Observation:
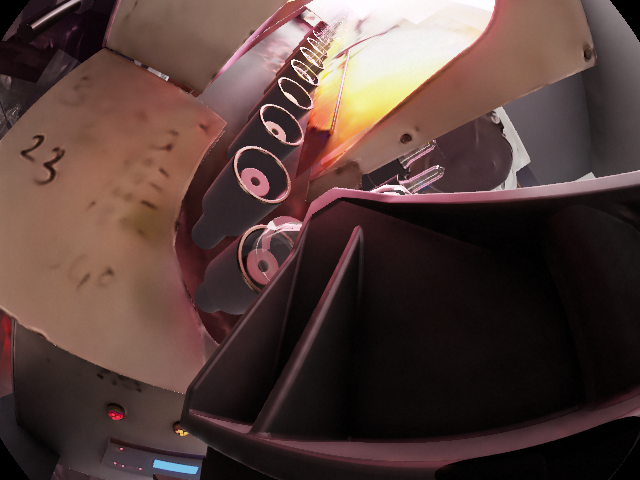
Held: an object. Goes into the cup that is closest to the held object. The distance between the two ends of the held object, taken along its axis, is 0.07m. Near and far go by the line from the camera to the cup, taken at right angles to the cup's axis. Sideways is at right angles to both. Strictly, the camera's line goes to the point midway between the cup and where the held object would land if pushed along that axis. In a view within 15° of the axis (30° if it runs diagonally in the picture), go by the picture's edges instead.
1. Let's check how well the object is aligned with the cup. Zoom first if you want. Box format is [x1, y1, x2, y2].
[170, 210, 320, 360]
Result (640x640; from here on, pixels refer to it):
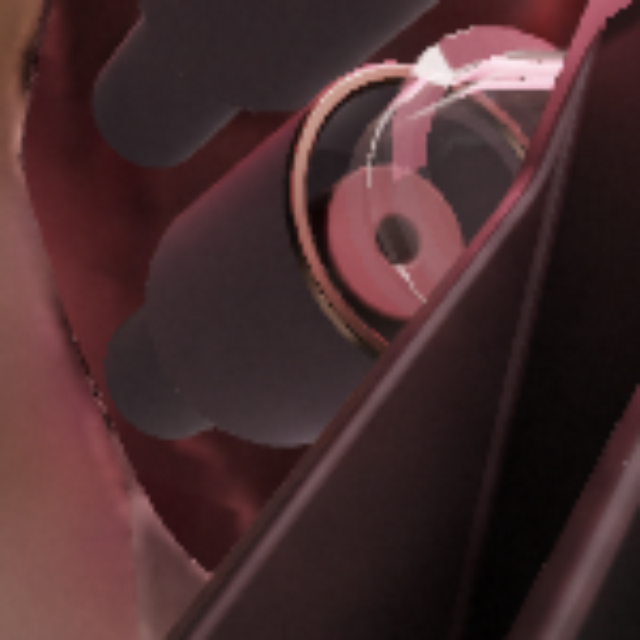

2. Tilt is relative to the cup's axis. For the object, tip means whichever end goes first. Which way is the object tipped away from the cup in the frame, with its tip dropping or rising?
rising

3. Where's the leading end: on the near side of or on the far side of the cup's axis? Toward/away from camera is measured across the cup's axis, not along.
near side

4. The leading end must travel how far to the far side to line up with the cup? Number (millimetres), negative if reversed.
5.2

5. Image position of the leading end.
[447, 212]

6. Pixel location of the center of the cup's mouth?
[440, 216]

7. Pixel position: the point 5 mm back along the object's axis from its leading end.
[475, 200]

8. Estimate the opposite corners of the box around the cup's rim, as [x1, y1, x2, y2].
[309, 81, 554, 362]

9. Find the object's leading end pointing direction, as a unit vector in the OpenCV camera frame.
[-0.70, 0.30, 0.65]

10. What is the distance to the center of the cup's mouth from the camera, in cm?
12.7 cm

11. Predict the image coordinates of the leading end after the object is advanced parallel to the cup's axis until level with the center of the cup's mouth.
[409, 234]

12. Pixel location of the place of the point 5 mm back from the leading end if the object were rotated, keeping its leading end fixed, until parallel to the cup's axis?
[475, 197]
